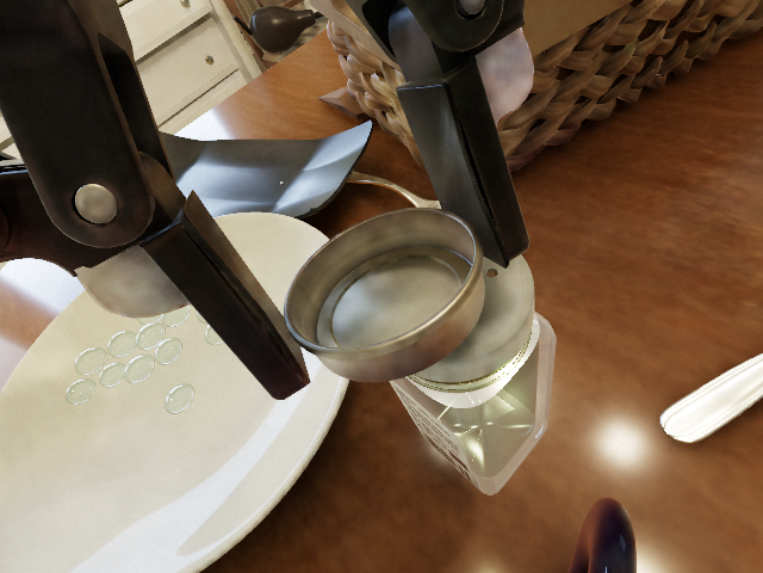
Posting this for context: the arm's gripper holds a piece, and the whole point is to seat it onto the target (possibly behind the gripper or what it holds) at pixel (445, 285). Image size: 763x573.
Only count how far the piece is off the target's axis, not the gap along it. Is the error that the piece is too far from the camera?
No

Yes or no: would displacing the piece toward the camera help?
No

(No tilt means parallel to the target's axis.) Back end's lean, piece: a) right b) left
b

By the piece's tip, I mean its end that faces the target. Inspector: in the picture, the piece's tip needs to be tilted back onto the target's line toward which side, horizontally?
Left

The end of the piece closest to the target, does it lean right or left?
It leans right.

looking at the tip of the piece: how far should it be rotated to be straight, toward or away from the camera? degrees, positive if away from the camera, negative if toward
+11°

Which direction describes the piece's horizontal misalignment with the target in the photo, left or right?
Left

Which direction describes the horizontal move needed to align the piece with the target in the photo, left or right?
Right

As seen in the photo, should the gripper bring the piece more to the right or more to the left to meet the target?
It should bring it more to the right.
